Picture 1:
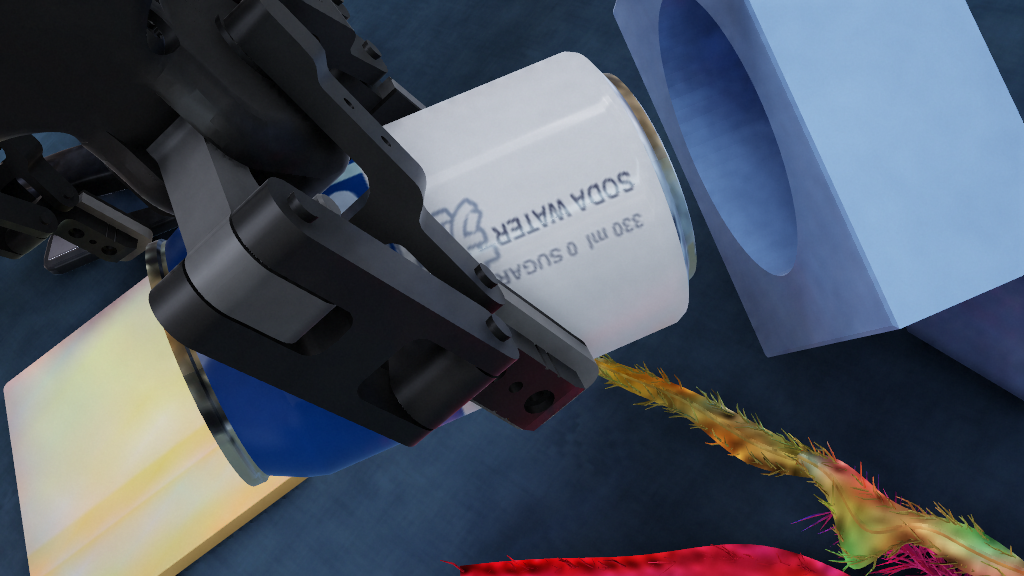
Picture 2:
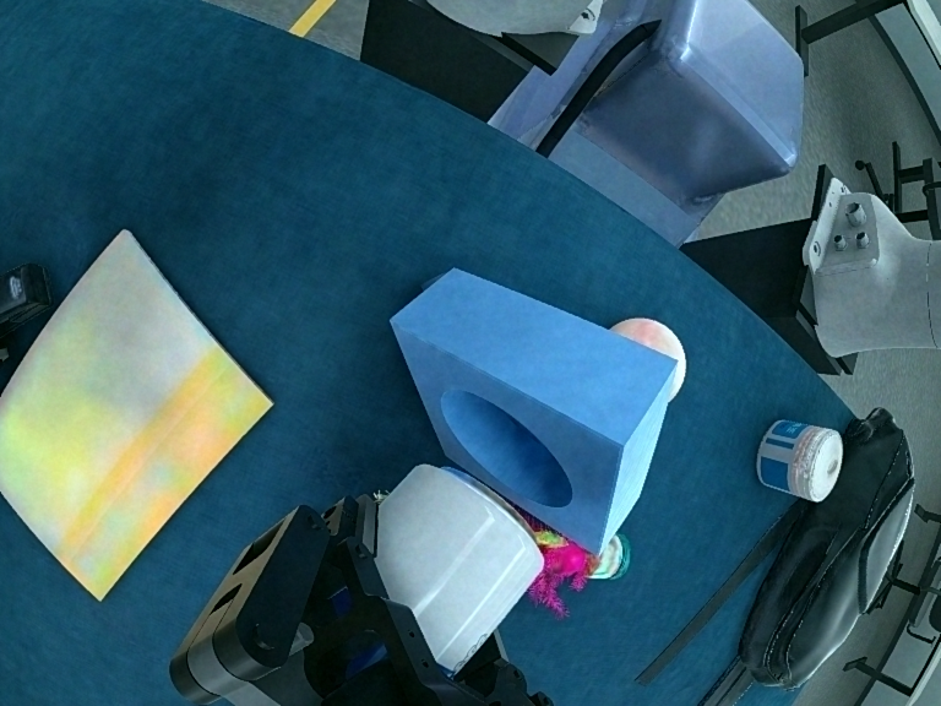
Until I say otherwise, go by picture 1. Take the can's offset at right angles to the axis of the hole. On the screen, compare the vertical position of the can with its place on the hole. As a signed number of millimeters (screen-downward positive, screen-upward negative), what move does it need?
-1.8 mm
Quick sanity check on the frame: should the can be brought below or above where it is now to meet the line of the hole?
Above
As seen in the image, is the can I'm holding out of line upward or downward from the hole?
downward
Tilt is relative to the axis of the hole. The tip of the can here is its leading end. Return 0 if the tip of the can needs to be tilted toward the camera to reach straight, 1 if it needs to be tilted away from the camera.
0
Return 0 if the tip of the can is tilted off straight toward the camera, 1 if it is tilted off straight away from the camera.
1
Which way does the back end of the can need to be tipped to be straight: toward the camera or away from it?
The back end needs to be tipped away from the camera.
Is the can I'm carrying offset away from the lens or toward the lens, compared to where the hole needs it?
It's offset toward the lens.
